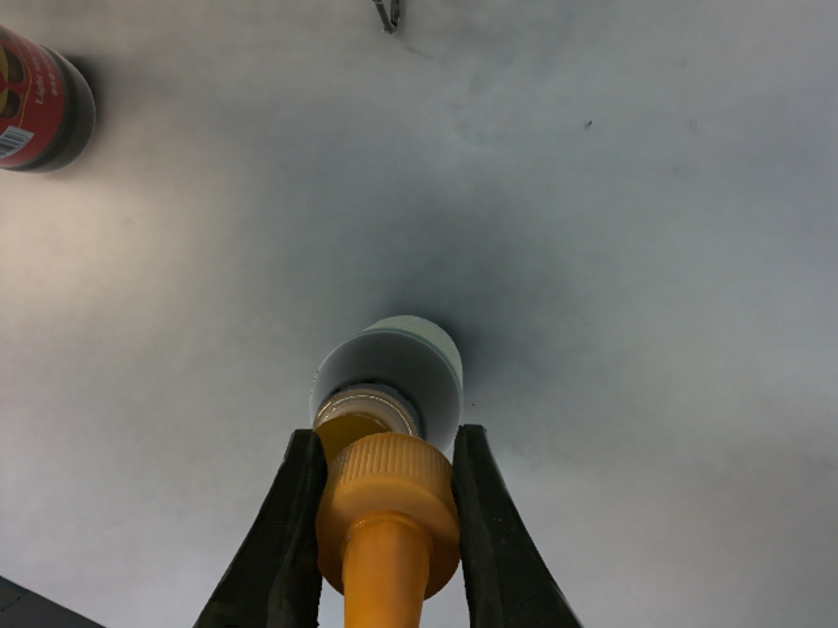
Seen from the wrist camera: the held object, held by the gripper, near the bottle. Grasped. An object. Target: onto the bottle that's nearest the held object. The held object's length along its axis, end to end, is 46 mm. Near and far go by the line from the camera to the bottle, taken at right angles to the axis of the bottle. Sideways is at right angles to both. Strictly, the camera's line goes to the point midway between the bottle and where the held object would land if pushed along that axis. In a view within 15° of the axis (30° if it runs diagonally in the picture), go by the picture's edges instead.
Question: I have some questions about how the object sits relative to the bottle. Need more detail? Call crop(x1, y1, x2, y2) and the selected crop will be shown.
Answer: crop(270, 298, 600, 628)
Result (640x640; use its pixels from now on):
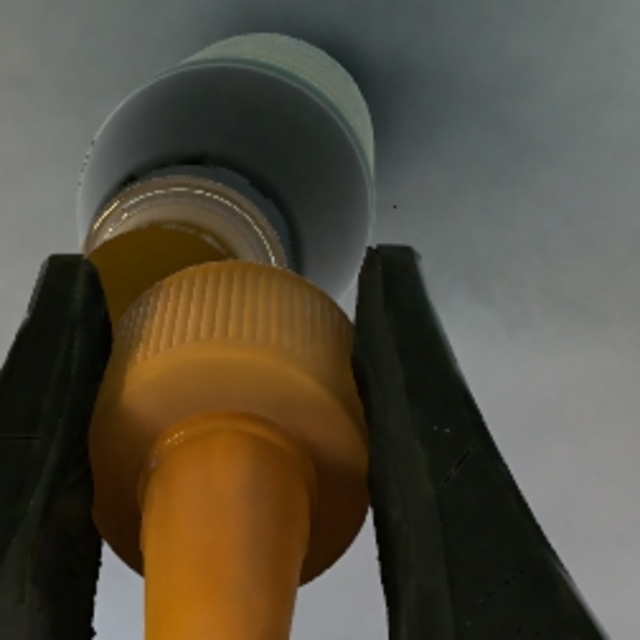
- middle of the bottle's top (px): (158, 322)
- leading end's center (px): (236, 379)
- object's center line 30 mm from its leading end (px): (222, 557)
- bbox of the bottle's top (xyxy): [63, 227, 253, 416]
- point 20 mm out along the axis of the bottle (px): (125, 378)
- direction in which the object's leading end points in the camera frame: [0.00, -0.25, 0.97]
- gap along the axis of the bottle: 14 mm
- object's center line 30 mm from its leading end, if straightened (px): (197, 499)
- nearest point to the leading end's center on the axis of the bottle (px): (135, 361)

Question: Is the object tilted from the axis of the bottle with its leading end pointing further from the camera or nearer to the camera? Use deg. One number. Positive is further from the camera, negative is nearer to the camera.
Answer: -8

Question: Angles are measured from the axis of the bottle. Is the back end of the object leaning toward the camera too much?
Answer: No

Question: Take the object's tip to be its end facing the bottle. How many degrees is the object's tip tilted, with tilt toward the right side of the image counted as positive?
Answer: -8°
